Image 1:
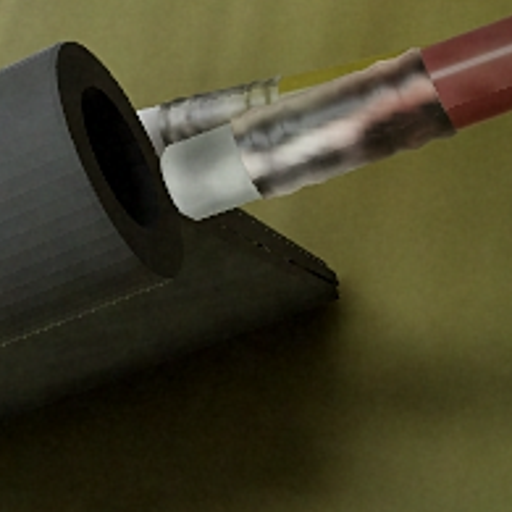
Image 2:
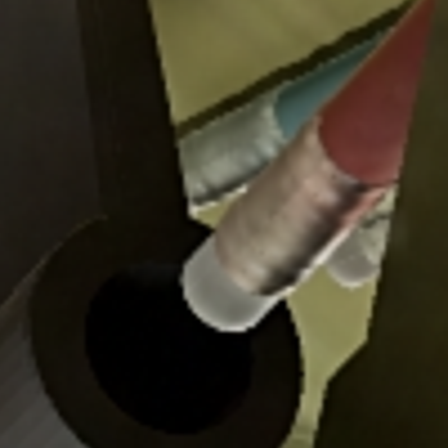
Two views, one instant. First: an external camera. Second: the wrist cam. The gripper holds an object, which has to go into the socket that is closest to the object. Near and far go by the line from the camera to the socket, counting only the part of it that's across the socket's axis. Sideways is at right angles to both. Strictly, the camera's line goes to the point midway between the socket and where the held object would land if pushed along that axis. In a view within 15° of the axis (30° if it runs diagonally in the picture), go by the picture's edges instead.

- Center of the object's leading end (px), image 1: (173, 186)
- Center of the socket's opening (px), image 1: (121, 156)
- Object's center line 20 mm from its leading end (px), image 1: (403, 103)
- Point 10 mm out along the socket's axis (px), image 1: (227, 111)
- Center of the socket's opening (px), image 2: (170, 346)
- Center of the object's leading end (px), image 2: (218, 295)
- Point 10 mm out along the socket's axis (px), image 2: (229, 290)
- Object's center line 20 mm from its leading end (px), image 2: (345, 159)
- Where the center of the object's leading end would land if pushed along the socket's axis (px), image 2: (203, 310)
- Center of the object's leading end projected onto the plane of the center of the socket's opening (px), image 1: (145, 197)
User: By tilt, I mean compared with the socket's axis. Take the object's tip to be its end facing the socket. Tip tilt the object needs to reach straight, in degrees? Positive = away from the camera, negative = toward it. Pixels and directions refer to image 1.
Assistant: +3°
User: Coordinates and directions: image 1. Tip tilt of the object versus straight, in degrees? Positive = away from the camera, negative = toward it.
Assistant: -3°
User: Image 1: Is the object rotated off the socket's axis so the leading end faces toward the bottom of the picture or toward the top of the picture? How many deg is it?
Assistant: Up, 2°
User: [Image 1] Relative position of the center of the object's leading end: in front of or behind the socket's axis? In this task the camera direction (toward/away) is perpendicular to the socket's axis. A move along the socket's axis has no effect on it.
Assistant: Behind
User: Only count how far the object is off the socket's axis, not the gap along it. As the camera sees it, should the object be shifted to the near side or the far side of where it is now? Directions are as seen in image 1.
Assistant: the near side
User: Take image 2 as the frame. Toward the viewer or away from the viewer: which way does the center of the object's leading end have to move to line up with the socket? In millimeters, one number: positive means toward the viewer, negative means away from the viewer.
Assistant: +4.2
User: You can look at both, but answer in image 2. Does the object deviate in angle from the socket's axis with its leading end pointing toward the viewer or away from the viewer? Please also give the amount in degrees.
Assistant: Toward, 3°
